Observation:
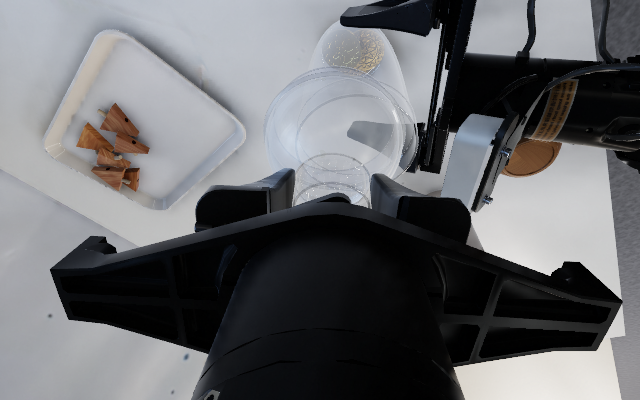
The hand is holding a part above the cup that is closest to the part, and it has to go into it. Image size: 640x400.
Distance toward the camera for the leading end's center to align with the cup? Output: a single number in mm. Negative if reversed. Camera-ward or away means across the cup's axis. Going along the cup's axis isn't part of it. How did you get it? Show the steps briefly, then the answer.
Leading end at [334, 125], cup at [355, 149]
Gap along the axis ≈ 2.4 mm
Pushed straight in, it lands at [334, 123]
Its miss has a component of 26.8 px toward the camera
Scale that way ≈ 1.21 px/mm
Offset = 26.8 / 1.21 = 22.1 mm
Answer: -22.1

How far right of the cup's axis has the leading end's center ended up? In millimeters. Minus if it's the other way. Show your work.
Leading end at [334, 125], cup at [355, 149]
Gap along the axis ≈ 2.4 mm
Pushed straight in, it lands at [334, 123]
Its miss has a component of 21.3 px left
Scale that way ≈ 1.49 px/mm
Offset = 21.3 / 1.49 = 14.3 mm
Answer: -14.3

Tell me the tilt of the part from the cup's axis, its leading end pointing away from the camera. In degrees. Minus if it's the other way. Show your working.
If it were straight, the part would be seen about 35° from end-on
It's seen about 34° from end-on
Its rear end leans 35 - 34 = 1° toward the camera, so its leading end points away from the camera
Answer: 1

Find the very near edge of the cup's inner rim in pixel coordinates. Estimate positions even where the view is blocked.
[356, 96]

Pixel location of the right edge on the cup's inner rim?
[415, 148]

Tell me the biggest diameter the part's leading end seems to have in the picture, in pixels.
124 px

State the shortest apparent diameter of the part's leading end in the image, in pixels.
105 px

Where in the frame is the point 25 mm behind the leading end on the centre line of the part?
[333, 149]

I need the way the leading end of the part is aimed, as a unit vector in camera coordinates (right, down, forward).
[0.05, -0.72, 0.69]

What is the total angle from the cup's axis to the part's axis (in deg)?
1°
